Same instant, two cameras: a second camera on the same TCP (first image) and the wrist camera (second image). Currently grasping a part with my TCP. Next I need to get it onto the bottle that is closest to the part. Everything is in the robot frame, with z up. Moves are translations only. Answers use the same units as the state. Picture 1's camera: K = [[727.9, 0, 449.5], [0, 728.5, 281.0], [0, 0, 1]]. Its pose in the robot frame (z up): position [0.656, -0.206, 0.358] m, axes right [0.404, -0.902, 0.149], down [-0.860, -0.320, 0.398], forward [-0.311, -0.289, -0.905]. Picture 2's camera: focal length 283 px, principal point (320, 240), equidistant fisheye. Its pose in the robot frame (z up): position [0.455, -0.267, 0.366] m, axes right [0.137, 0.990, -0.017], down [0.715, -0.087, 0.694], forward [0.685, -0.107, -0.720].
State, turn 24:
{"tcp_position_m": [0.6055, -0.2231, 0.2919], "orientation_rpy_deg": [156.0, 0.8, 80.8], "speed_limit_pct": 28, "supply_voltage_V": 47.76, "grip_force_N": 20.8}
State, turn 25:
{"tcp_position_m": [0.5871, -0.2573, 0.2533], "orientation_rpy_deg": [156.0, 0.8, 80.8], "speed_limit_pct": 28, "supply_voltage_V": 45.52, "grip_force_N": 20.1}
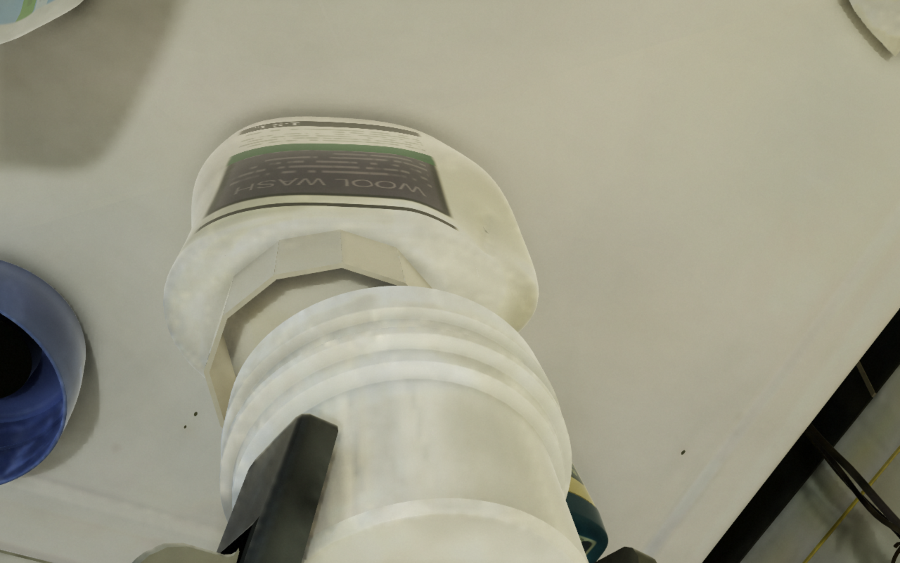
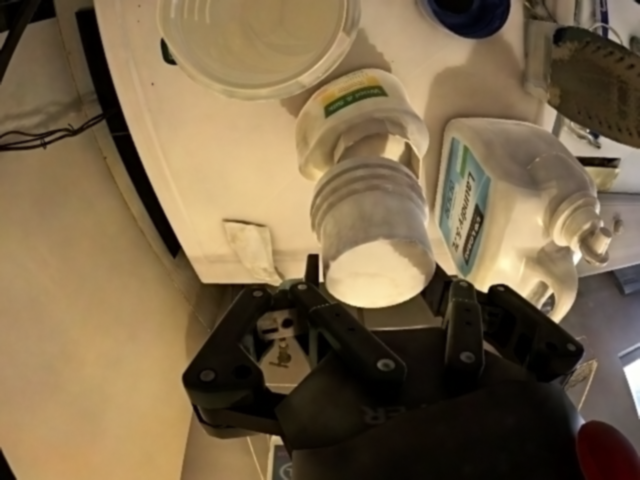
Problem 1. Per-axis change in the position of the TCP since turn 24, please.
[-0.0184, -0.0342, -0.0386]

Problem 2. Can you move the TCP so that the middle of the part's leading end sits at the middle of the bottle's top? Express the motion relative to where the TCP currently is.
[-0.0072, 0.0121, -0.0262]
